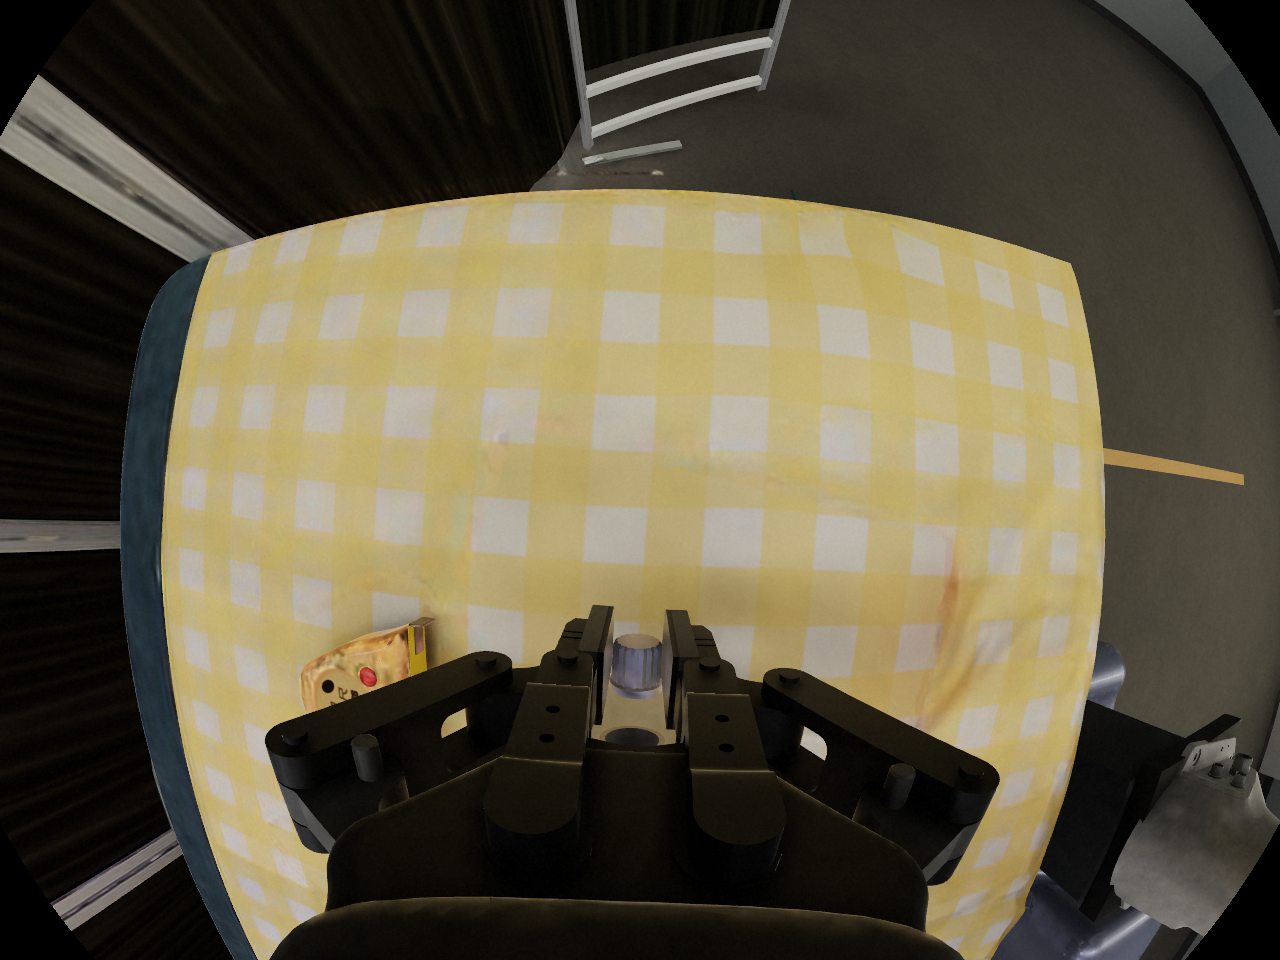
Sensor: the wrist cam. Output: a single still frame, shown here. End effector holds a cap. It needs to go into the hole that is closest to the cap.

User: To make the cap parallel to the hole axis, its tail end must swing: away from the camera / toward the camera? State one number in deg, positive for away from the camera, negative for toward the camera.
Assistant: +6
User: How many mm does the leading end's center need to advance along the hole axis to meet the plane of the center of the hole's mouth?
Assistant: 19 mm
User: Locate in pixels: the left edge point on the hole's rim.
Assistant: (605, 737)
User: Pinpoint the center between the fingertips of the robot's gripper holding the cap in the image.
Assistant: (637, 644)
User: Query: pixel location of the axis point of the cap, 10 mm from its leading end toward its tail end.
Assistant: (637, 659)
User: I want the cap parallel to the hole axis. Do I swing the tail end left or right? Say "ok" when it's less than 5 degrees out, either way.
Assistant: ok
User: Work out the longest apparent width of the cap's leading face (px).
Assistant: 53
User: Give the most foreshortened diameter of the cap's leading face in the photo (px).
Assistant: 23
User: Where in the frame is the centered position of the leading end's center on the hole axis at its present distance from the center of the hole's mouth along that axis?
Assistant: (634, 686)
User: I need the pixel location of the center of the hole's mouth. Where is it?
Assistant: (632, 738)
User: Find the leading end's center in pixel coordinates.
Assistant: (635, 686)
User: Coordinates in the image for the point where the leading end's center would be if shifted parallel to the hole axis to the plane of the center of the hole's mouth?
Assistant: (633, 739)
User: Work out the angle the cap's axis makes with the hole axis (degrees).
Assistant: 6
